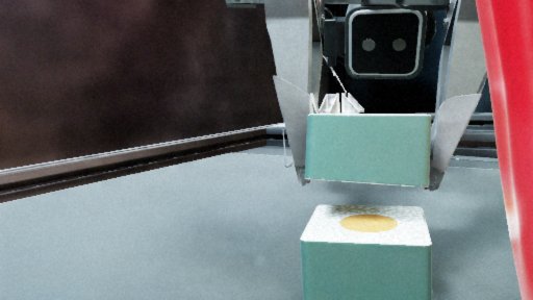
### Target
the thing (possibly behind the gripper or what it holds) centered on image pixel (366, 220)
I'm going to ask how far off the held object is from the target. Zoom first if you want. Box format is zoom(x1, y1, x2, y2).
zoom(190, 40, 450, 300)
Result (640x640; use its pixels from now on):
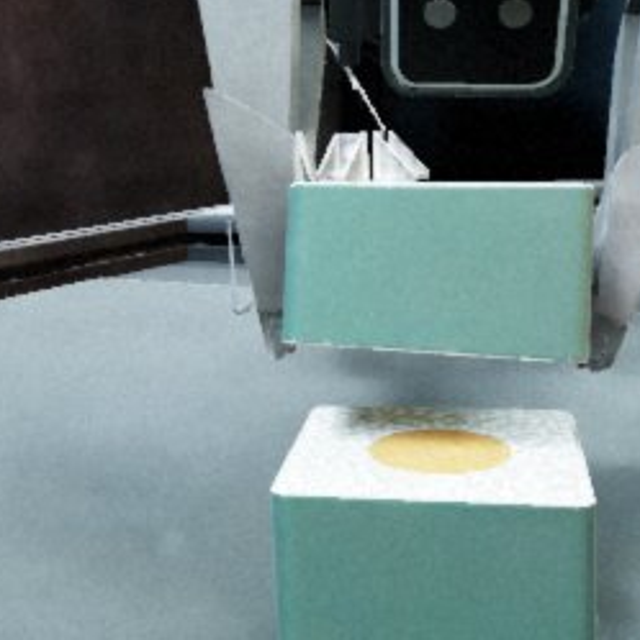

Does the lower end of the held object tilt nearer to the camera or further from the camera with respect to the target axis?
nearer

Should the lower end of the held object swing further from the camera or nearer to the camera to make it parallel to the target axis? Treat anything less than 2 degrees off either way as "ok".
further

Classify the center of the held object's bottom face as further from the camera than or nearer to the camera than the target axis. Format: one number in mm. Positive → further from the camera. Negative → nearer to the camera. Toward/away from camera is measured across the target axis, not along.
12

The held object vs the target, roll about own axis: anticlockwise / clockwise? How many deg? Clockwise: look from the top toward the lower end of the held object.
1.0 degrees anticlockwise

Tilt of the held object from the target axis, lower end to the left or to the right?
left
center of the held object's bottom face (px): (432, 349)
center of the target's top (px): (433, 444)
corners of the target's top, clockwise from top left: (312, 404), (573, 407), (600, 500), (265, 489)
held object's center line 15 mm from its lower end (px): (438, 241)
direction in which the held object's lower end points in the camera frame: [-0.06, 1.00, -0.02]
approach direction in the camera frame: [0.06, 0.99, 0.14]
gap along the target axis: 10 mm
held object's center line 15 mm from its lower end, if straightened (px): (429, 242)
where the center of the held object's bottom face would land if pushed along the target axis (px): (433, 417)
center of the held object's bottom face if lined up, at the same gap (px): (431, 370)
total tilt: 11.6 degrees
